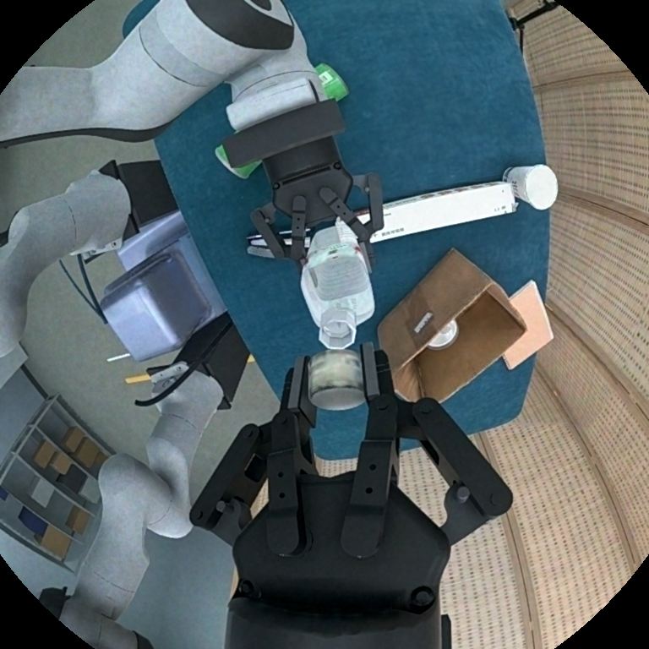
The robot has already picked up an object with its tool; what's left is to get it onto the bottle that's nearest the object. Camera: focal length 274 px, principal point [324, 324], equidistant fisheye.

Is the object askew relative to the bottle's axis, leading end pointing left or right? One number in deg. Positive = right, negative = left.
-3
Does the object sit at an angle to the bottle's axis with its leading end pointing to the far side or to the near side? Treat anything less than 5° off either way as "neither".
near side
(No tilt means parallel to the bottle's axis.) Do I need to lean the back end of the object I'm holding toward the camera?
Yes.
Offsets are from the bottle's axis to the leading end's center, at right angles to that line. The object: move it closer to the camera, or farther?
Farther
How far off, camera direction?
6 mm too close to the camera.
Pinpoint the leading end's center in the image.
[336, 365]
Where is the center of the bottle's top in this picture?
[337, 335]
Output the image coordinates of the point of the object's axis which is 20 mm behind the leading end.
[338, 397]
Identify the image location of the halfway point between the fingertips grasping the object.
[338, 368]
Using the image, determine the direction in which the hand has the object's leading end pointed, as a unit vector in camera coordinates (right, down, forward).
[-0.02, -0.76, 0.65]
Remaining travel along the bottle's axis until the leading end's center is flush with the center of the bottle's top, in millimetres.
39 mm
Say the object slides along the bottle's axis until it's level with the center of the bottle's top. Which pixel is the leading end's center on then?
[336, 327]
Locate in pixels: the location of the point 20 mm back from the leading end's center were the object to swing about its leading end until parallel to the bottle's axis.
[336, 391]
